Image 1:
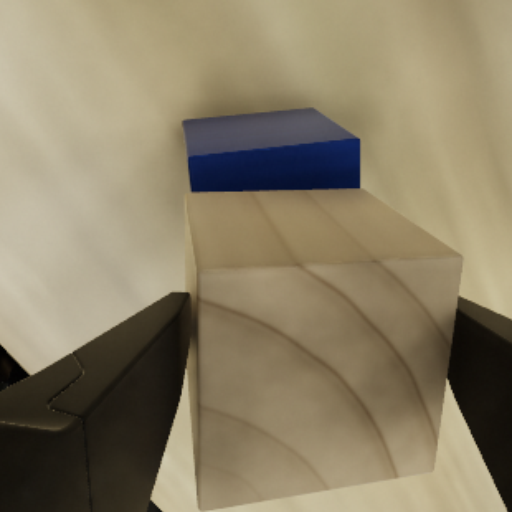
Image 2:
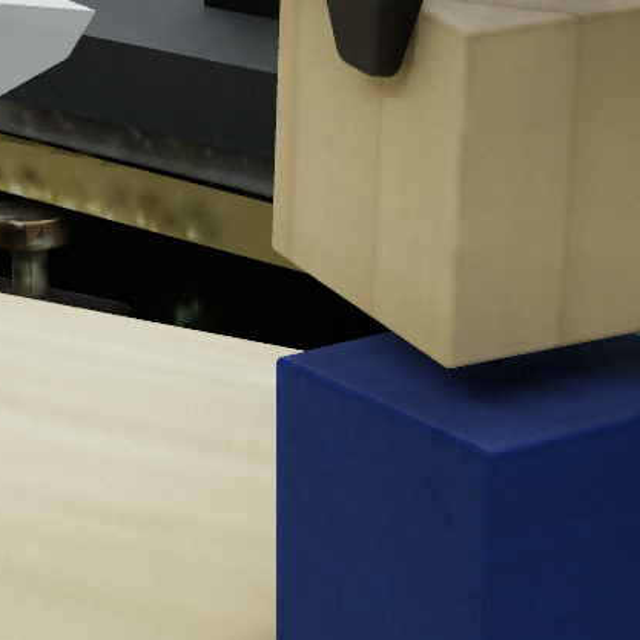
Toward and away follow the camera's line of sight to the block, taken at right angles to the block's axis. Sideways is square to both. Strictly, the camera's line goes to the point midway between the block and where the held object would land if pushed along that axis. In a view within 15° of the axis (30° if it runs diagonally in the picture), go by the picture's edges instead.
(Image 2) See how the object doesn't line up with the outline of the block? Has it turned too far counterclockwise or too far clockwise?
clockwise
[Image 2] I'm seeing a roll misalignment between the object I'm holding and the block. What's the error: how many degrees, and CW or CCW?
6° CW
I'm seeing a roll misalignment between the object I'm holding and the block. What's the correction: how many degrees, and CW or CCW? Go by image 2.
6° CCW
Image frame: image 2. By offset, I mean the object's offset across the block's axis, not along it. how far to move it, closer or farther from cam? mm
closer, 10.3 mm
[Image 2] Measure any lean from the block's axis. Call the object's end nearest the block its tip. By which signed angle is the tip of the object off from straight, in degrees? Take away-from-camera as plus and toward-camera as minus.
+4°
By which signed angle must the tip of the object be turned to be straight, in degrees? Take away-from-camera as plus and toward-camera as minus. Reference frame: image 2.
-4°
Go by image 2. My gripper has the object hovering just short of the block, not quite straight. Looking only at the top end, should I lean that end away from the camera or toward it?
Away from the camera.
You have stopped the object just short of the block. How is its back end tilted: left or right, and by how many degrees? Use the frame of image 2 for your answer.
Right, 2°
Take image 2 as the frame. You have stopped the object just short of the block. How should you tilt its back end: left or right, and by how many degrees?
Left, 2°
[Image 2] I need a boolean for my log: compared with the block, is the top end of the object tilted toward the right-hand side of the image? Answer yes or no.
yes
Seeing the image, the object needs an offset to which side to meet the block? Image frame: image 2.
The right
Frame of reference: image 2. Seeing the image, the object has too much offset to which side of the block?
The left
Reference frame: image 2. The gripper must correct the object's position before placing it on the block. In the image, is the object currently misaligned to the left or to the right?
To the left
